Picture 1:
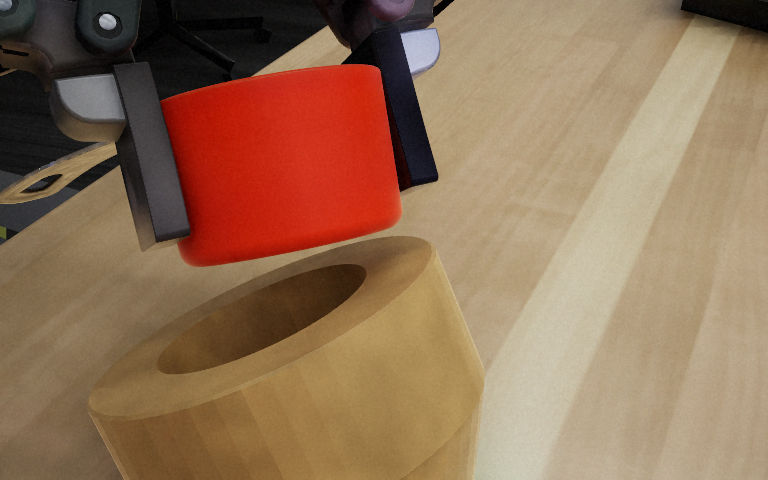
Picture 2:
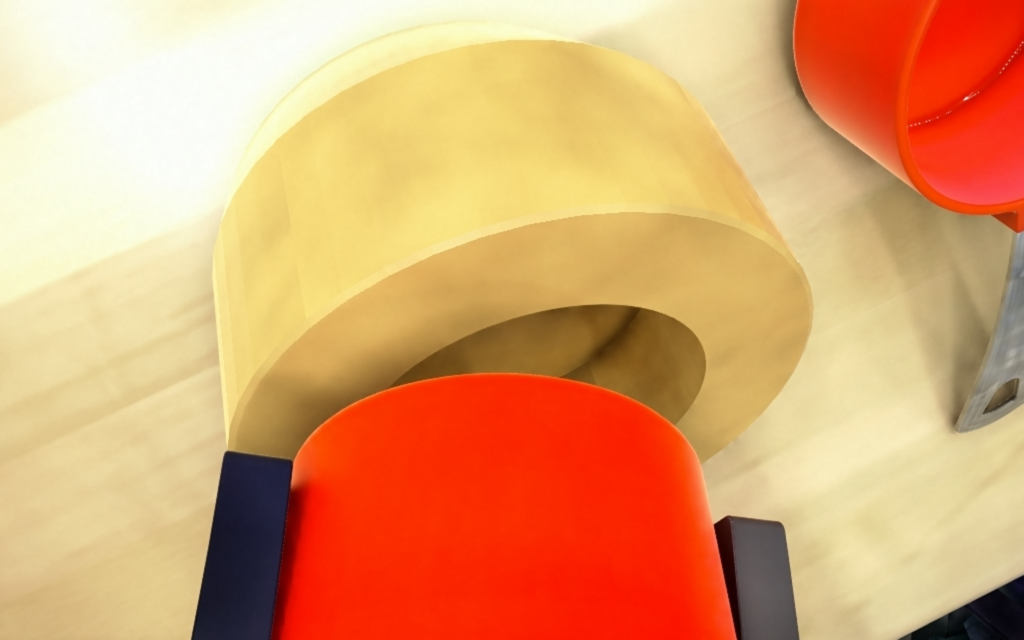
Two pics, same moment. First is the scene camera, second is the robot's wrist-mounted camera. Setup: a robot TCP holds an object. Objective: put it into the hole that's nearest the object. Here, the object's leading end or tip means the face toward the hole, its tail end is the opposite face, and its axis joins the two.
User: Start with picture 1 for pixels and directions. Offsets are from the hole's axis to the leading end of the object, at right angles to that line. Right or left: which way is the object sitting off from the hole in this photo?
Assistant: right
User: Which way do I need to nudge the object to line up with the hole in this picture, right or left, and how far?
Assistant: Left, 13 mm
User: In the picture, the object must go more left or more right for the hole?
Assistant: More left
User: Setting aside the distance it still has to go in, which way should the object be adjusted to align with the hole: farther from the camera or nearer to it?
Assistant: Farther
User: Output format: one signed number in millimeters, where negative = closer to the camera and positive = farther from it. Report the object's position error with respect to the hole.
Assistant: -4
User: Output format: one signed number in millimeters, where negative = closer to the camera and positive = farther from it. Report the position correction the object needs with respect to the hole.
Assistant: 4
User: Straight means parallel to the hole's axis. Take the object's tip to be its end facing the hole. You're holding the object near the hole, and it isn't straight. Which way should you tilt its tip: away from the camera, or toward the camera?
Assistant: away
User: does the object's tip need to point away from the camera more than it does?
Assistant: yes
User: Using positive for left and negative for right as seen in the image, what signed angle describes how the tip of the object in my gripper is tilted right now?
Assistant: 13°
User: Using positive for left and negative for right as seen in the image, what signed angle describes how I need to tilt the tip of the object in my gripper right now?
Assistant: -13°
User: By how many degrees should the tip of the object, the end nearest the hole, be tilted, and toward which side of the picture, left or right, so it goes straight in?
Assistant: 13° to the right
